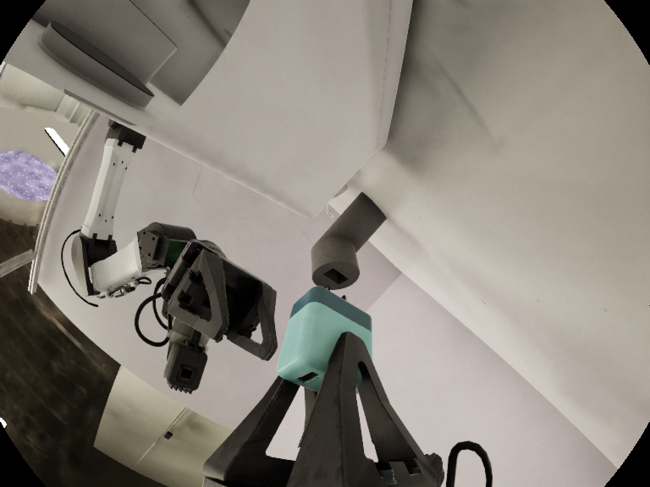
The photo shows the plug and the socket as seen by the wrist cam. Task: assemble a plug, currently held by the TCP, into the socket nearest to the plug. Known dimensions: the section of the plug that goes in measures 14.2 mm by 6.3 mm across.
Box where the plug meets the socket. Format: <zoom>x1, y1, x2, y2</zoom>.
<zoom>270, 240, 430, 400</zoom>
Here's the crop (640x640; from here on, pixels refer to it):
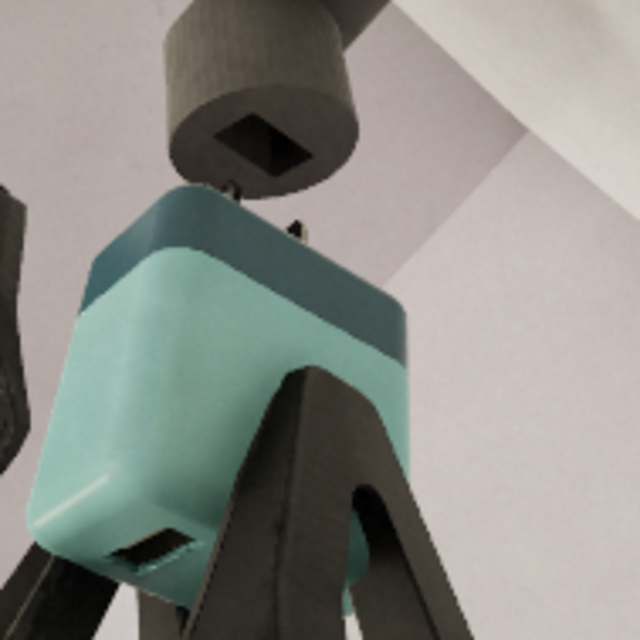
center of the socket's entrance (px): (264, 146)
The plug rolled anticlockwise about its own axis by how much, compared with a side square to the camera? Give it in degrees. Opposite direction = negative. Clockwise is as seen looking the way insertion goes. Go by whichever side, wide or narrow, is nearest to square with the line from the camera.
-34
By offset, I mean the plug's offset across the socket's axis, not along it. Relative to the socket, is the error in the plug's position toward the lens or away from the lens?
Away from the lens
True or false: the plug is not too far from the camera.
False
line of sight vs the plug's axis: 45°
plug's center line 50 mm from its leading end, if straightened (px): (300, 526)
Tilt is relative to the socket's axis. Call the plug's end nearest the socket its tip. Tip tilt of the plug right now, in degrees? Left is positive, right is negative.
-9°
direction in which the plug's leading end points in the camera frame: [0.11, -0.55, 0.83]
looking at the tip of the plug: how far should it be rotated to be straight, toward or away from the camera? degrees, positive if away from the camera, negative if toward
-13°
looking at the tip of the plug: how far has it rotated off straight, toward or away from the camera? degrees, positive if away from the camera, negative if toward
+13°
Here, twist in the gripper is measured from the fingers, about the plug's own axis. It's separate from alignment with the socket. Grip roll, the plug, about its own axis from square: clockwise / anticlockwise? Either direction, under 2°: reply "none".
anticlockwise
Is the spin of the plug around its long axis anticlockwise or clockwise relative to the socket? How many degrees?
anticlockwise, 14°
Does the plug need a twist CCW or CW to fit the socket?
It needs a 14° twist CW.
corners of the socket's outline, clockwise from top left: (211, 136), (253, 111), (315, 156), (274, 178)
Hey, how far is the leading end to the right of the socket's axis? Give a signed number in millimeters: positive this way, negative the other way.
-1.7
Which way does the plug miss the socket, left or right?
left
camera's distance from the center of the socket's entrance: 16.0 cm
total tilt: 16°
